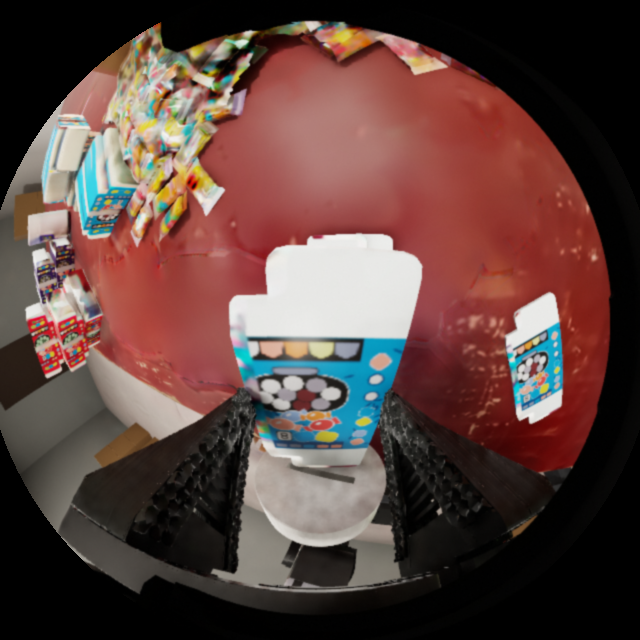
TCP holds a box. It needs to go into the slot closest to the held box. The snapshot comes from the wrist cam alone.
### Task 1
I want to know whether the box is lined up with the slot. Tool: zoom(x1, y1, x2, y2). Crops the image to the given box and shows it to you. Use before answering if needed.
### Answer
zoom(140, 200, 480, 540)
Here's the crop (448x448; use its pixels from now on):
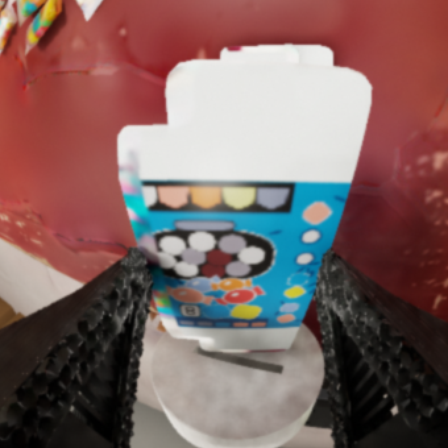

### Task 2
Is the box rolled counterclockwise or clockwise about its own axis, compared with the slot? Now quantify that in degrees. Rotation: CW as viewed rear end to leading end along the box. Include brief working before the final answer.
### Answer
Across its leading end, its midline runs from (205, 348) to (285, 348)
Matched to the slot, that would run from (208, 338) to (284, 359)
So it's rolled about 18° counterclockwise
Answer: counterclockwise, 18°

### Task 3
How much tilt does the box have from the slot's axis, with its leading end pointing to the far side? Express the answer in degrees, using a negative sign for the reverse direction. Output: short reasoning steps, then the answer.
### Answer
If it were straight, the box would be seen about 34° from end-on
It's seen about 22° from end-on
Its rear end leans 34 - 22 = 12° to the near side, so its leading end points to the far side
Answer: 12

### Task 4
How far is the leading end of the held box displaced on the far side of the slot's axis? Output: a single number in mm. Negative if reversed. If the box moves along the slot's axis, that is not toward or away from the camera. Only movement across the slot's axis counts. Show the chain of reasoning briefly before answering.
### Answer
Leading end at (245, 349), slot at (237, 360)
Gap along the axis ≈ 2.6 mm
Pushed straight in, it lands at (245, 352)
Its miss has a component of 7.8 px to the far side
Scale that way ≈ 1.56 px/mm
Offset = 7.8 / 1.56 = 5.0 mm
Answer: 5.0

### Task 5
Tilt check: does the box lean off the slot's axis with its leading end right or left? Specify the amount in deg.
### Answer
left, 3°

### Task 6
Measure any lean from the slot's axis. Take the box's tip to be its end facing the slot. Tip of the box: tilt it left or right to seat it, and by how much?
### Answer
Right by 3°
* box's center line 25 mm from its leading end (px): (248, 329)
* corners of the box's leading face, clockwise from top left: (205, 346), (284, 346), (285, 351), (205, 351)
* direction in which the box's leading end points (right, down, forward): [-0.03, 0.85, 0.53]
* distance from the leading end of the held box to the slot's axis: 6.6 mm
